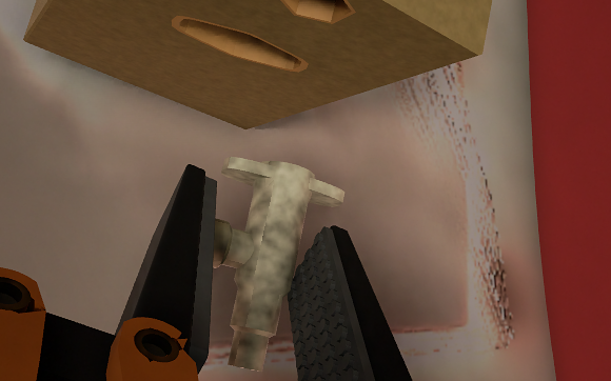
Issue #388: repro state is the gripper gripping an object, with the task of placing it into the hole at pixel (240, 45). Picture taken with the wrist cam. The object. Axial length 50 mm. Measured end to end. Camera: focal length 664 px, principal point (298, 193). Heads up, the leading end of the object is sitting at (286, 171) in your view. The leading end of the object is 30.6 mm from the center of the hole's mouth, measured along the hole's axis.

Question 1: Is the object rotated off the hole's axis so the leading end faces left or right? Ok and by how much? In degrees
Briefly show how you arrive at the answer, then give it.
Leading end at (286, 171)
30 mm back along its center line: (261, 287)
If it were straight, that would be at (258, 287)
The difference has a component of 2.9 px right
At about 4.08 px/mm, that's 2.9 / 4.08 = 0.7 mm
Its back end leans asin(0.7 / 30) = 1° that way, so its leading end points left
Final answer: 1° left

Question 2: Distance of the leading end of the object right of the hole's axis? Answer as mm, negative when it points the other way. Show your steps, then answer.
Leading end at (286, 171), hole at (240, 45)
Gap along the axis ≈ 30.6 mm
Pushed straight in, it lands at (312, 62)
Its miss has a component of 73.7 px right
Scale that way ≈ 3.79 px/mm
Offset = 73.7 / 3.79 = 19.4 mm
Final answer: 19.4

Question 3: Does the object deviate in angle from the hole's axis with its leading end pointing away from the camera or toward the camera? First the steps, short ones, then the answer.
If it were straight, the object would be seen about 77° from end-on
It's seen about 73° from end-on
Its back end leans 77 - 73 = 4° toward the camera, so its leading end points away from the camera
Final answer: Away

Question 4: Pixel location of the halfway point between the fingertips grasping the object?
(251, 239)

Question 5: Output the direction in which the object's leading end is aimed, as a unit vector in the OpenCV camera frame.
[0.19, -0.94, 0.27]

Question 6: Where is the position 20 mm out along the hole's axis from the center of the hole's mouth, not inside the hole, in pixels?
(222, 115)

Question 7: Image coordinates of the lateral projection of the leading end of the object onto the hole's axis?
(211, 154)

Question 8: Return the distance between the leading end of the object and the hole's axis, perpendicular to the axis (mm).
19.5
